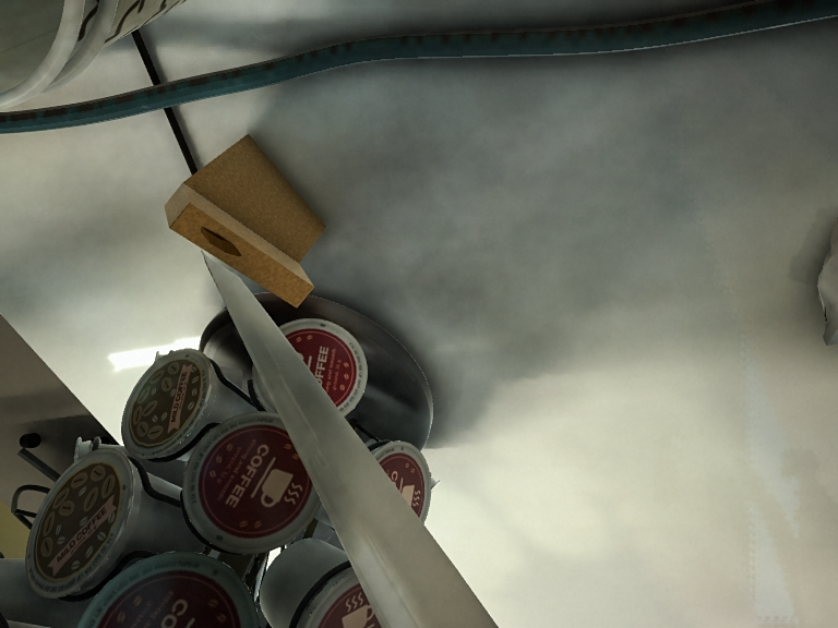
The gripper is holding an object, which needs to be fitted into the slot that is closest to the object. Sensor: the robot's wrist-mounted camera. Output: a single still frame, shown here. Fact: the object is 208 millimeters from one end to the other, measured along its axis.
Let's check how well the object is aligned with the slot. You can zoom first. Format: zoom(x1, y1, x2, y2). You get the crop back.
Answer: zoom(140, 200, 300, 360)
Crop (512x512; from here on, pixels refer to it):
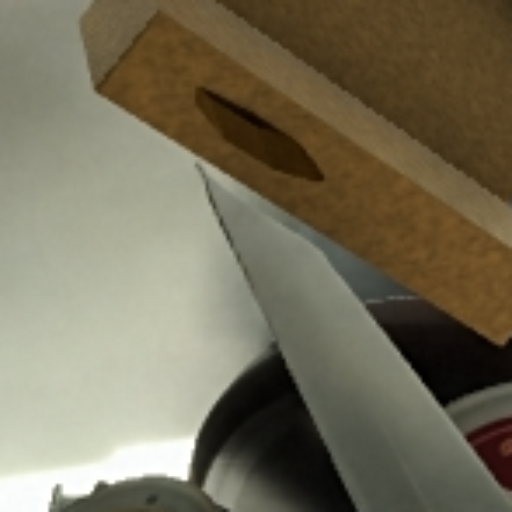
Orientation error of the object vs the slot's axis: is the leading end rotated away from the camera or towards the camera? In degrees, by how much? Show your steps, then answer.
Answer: If it were straight, the object would be seen about 24° from end-on
It's seen about 22° from end-on
Its rear end leans 24 - 22 = 2° towards the camera, so its leading end points away from the camera
=> away, 2°
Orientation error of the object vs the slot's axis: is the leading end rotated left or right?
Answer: left
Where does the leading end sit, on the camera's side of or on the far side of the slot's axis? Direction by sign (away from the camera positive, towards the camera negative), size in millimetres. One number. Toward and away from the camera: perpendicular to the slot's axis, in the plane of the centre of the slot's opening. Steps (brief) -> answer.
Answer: Leading end at (258, 212), slot at (258, 139)
Gap along the axis ≈ 24.6 mm
Pushed straight in, it lands at (225, 126)
Its miss has a component of 21.6 px towards the camera
Scale that way ≈ 8.48 px/mm
Offset = 21.6 / 8.48 = 2.5 mm
=> -2.5
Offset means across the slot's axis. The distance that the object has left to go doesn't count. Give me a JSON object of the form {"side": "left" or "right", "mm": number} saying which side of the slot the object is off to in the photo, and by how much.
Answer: {"side": "left", "mm": 2.8}
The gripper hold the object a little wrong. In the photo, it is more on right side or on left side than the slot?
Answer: Left side
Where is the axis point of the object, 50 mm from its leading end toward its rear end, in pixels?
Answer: (378, 427)
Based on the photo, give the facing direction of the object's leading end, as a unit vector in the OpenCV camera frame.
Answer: [-0.47, -0.41, 0.78]
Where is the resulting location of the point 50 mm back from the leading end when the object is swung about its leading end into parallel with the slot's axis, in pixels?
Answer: (350, 460)
